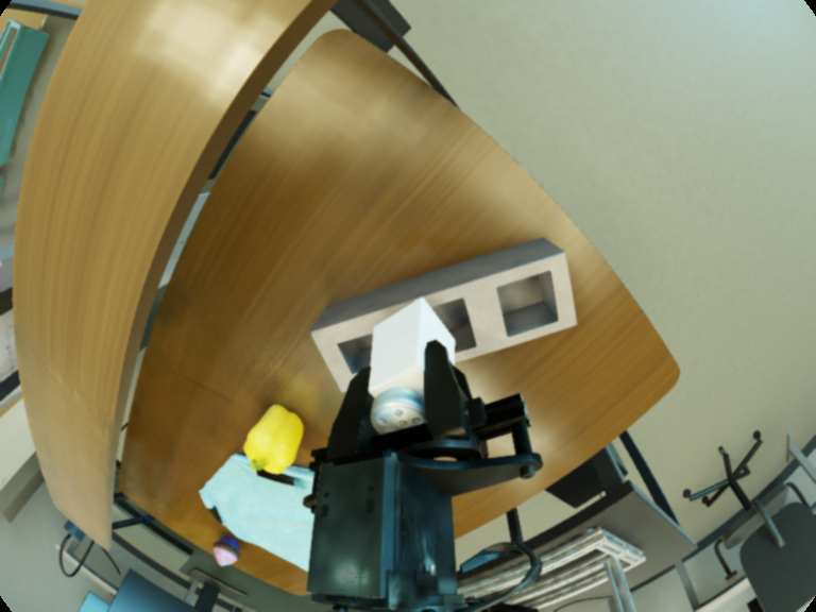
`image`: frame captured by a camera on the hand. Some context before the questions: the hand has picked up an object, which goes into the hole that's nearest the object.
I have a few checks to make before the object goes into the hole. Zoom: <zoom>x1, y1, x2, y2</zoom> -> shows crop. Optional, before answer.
<zoom>310, 240, 530, 460</zoom>
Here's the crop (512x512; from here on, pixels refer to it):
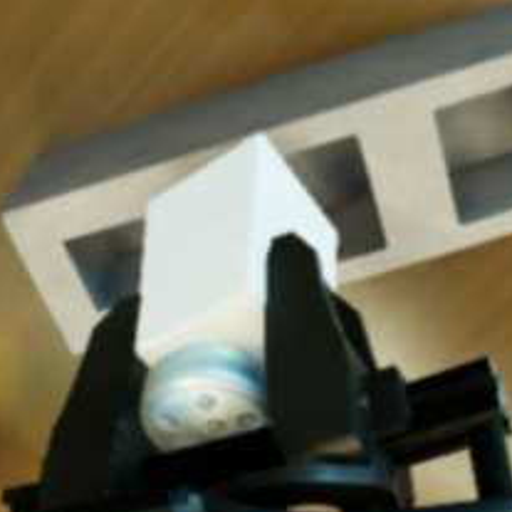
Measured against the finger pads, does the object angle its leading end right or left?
left
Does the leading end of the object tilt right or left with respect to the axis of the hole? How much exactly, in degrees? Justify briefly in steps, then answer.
Leading end at (243, 217)
50 mm back along its center line: (234, 355)
If it were straight, that would be at (234, 337)
The difference has a component of 0.6 px left
At about 5.15 px/mm, that's 0.6 / 5.15 = 0.1 mm
Its rear end leans asin(0.1 / 50) = 0° that way
Final answer: 0°
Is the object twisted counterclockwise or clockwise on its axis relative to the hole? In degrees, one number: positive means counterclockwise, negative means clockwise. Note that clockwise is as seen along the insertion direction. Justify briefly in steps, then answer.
Across its leading end, its midline runs from (186, 251) to (302, 181)
Matched to the hole, that would run from (176, 236) to (312, 198)
So it's rolled about 17° counterclockwise
Final answer: 17
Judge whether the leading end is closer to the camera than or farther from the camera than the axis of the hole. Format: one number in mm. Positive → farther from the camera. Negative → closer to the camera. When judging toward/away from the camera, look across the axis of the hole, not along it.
-6.4
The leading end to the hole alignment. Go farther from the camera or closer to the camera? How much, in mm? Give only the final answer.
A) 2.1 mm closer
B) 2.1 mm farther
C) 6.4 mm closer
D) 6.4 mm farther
D
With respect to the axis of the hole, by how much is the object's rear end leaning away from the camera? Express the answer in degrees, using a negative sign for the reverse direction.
5
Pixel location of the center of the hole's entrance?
(310, 211)
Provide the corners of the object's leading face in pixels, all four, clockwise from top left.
(143, 203), (260, 129), (341, 231), (227, 295)
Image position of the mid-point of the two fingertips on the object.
(225, 293)
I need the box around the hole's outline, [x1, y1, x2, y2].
[223, 133, 391, 283]
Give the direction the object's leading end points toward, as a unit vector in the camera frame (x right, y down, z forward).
[0.05, -0.47, 0.88]
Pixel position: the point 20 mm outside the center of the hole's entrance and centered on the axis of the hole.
(313, 248)
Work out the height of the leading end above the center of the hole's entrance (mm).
15.2 mm
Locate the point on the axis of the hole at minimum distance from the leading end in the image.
(312, 239)
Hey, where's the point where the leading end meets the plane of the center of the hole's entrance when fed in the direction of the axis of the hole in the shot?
(244, 191)
